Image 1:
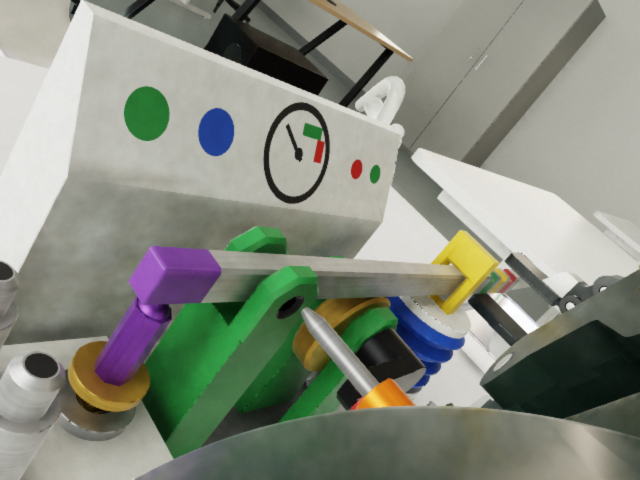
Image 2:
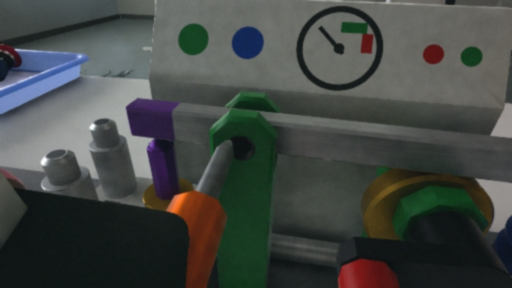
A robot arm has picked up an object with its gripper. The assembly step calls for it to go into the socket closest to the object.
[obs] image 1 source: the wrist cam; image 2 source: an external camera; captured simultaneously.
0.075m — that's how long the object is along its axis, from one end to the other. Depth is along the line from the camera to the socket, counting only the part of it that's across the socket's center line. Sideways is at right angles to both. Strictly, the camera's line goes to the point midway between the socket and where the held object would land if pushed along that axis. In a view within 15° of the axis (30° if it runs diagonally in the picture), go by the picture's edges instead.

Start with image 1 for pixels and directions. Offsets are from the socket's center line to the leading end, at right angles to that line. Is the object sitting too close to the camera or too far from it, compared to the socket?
Too close

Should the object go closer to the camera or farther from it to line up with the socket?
Farther
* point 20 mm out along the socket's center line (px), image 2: (226, 182)
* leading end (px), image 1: (304, 310)
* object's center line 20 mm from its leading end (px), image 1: (345, 359)
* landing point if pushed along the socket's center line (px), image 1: (293, 296)
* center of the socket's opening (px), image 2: (241, 148)

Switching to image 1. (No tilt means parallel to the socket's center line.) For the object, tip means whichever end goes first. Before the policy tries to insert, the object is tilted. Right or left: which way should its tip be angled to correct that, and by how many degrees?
Right, 2 degrees
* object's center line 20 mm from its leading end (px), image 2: (213, 179)

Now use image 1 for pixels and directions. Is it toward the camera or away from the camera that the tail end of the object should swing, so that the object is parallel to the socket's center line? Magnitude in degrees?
toward, 1 degree
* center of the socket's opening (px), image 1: (290, 307)
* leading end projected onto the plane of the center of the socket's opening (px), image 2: (233, 134)

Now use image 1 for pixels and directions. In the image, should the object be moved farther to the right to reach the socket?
No

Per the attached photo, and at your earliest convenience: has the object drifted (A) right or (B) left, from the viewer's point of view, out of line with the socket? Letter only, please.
A
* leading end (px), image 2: (228, 143)
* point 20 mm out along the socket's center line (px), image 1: (326, 355)
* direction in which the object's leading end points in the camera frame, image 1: [-0.60, -0.66, 0.45]

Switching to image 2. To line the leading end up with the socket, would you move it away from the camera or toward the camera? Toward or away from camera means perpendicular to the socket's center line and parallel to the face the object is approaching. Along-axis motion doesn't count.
away

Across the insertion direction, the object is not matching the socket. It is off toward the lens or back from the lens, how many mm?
Toward the lens, 3.9 mm.
